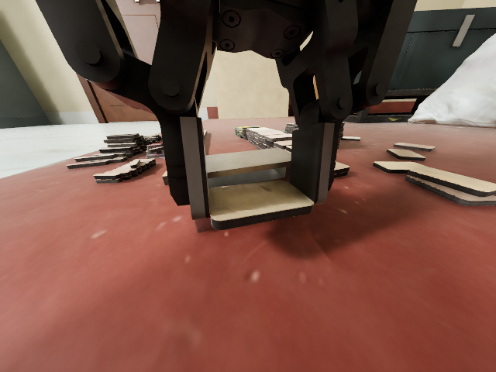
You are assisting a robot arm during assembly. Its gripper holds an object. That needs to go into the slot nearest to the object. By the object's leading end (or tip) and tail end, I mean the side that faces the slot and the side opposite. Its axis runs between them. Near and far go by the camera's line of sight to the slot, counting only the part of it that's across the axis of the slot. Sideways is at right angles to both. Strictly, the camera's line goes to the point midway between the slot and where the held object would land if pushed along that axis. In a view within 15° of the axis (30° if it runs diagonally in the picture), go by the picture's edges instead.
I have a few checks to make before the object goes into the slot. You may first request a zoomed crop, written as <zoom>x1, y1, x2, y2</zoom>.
<zoom>160, 110, 330, 280</zoom>
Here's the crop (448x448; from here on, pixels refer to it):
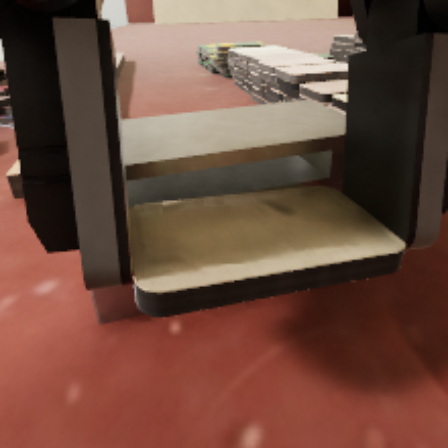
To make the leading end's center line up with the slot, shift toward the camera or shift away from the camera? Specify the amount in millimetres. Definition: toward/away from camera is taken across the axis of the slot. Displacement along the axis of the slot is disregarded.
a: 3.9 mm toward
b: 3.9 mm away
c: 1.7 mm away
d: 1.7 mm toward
a
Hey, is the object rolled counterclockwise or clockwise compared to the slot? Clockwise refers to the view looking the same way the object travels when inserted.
clockwise
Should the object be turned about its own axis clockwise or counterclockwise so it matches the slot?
counterclockwise
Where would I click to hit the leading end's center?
(235, 203)
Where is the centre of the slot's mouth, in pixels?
(232, 180)
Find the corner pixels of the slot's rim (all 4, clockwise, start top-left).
(113, 182), (332, 150), (329, 177), (119, 213)
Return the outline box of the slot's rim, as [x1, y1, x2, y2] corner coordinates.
[113, 150, 332, 213]
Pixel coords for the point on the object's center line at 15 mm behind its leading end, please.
(260, 238)
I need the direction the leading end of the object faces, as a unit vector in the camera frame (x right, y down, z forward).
[-0.31, -0.43, 0.85]
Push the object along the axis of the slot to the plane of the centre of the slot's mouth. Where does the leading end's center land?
(231, 199)
